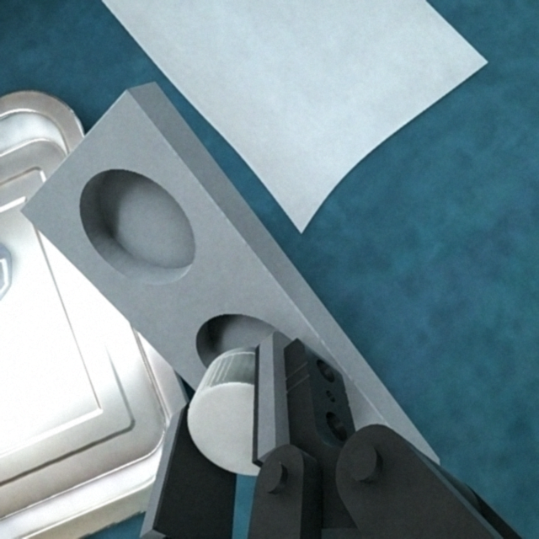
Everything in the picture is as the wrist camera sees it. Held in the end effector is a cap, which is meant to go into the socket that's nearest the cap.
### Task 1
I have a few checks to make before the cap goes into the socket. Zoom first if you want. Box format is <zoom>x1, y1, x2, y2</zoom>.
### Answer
<zoom>130, 259, 410, 539</zoom>
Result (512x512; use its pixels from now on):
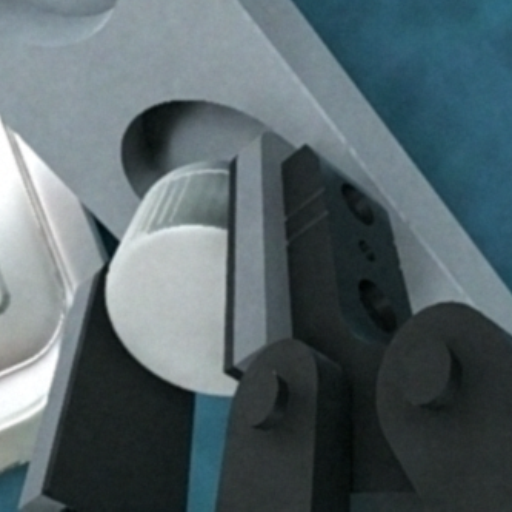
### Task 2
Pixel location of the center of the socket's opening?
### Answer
[215, 180]
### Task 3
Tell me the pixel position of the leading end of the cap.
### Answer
[229, 244]
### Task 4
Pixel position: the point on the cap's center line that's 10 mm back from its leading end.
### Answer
[216, 286]
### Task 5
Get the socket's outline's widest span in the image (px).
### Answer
206
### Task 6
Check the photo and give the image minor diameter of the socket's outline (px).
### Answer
136
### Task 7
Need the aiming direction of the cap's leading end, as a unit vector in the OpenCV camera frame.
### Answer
[0.17, -0.34, 0.93]
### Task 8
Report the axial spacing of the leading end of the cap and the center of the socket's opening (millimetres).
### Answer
14.6
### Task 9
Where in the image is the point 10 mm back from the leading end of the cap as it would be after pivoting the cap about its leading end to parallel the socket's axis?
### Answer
[209, 295]
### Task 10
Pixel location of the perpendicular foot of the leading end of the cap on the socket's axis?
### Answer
[187, 241]
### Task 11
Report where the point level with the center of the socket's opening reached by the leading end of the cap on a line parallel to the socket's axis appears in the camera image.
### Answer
[254, 182]
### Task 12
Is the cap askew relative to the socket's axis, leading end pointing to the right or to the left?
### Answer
left
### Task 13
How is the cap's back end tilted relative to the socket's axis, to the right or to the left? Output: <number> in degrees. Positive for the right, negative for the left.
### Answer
2.3
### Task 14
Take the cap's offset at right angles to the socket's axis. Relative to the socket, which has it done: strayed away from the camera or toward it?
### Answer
toward
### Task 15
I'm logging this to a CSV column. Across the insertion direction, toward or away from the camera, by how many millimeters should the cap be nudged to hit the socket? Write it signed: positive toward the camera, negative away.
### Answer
-4.1
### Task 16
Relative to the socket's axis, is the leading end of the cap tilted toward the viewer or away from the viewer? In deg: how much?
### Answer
14.5° away
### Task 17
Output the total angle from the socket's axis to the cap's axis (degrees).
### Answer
14.7
